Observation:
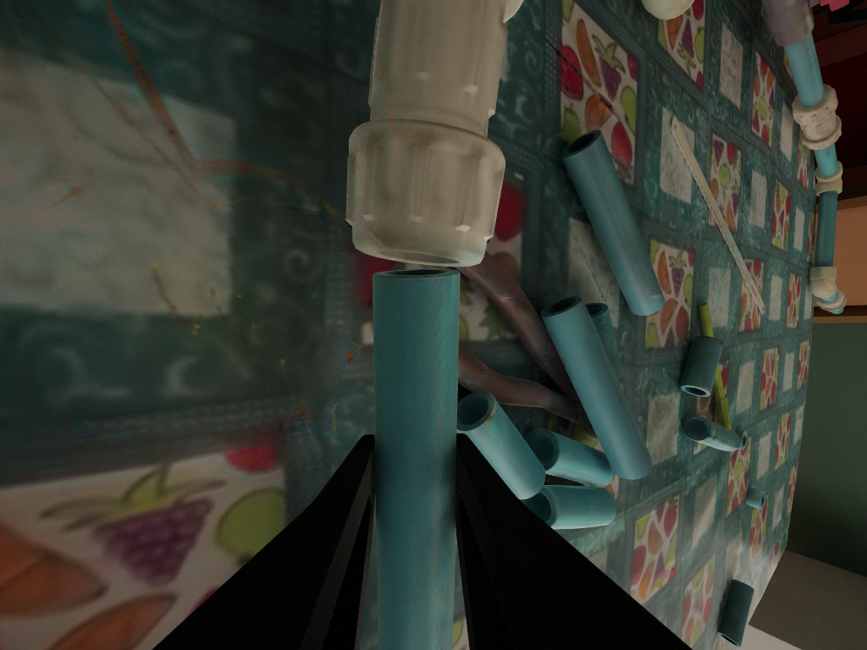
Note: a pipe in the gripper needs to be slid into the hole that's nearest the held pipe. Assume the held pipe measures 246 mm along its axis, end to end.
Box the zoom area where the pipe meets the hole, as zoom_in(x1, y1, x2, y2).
zoom_in(190, 160, 610, 580)
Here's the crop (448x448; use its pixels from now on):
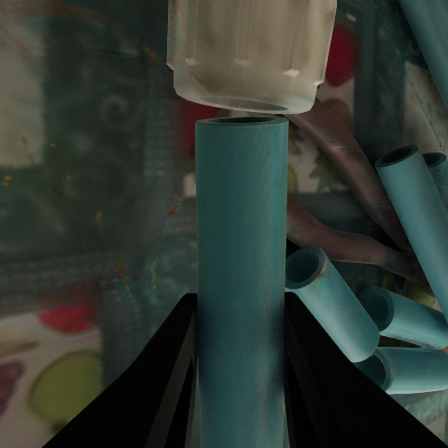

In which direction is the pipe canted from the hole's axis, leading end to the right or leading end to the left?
left

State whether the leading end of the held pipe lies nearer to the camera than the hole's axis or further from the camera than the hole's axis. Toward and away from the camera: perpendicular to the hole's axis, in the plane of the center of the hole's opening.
nearer

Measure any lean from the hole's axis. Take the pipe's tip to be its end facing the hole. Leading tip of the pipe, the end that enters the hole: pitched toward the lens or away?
Toward the lens

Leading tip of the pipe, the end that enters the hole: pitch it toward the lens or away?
Away

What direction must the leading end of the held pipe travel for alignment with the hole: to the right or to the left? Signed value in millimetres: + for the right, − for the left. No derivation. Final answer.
0.2

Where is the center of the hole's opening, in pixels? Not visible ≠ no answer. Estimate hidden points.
[244, 104]

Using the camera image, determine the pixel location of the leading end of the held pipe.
[242, 117]

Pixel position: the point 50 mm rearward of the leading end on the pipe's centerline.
[240, 322]

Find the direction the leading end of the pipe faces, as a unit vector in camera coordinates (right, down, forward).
[0.01, -0.98, -0.18]

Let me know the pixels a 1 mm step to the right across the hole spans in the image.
4.0

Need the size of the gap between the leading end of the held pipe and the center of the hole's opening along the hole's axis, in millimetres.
4.2 mm

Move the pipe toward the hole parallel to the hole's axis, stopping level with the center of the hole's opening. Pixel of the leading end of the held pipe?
[244, 98]

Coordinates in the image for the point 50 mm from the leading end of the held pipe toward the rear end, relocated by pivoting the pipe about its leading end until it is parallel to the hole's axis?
[218, 333]
